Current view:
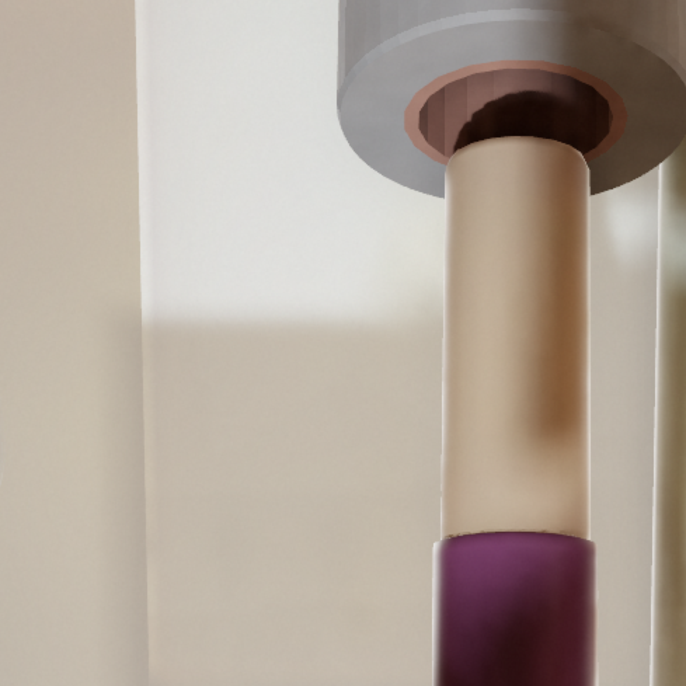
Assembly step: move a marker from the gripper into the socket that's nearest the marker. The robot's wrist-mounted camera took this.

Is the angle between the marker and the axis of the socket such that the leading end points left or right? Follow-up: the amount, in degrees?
0 deg
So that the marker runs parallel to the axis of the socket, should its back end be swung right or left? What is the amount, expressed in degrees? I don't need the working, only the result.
0 deg
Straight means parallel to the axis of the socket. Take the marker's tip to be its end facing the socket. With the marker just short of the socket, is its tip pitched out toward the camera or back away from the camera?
Out toward the camera
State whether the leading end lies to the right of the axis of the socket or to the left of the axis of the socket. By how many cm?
Right, 0.01 cm
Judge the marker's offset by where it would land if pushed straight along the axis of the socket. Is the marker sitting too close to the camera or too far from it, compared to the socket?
Too close
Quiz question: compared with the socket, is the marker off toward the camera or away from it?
Toward it
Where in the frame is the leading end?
(517,159)
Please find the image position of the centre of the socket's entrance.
(515,122)
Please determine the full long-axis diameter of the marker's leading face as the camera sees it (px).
145 px
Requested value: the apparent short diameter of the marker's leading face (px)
56 px
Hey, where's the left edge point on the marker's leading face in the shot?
(444,159)
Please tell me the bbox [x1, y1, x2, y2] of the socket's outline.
[418, 68, 612, 170]
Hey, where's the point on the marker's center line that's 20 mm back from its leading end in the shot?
(515,450)
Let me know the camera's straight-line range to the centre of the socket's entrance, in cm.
12.0 cm
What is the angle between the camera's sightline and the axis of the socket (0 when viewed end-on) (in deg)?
60 deg
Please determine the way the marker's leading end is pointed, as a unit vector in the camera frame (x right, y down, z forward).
[0.01, -1.00, 0.08]
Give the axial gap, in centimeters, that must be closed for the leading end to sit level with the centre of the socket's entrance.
0.31 cm
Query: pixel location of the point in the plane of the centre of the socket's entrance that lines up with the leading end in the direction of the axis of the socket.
(516,116)
